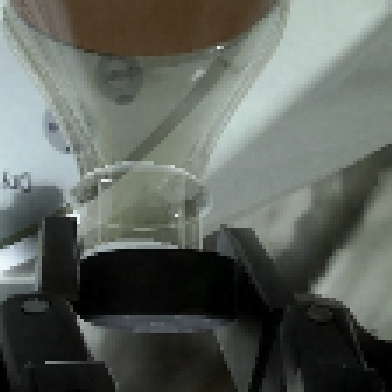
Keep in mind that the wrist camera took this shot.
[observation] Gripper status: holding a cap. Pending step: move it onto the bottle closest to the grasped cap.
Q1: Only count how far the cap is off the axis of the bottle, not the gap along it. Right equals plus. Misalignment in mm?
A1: 3.9 mm
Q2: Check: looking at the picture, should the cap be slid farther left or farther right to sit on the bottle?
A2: Farther left
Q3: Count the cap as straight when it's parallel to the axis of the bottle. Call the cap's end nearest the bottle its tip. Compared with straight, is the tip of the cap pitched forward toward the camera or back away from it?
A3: The tip is pitched forward toward the camera.
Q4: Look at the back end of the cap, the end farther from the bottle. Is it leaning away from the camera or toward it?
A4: Away
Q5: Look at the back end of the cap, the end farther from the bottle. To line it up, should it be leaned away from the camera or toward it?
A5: Toward it
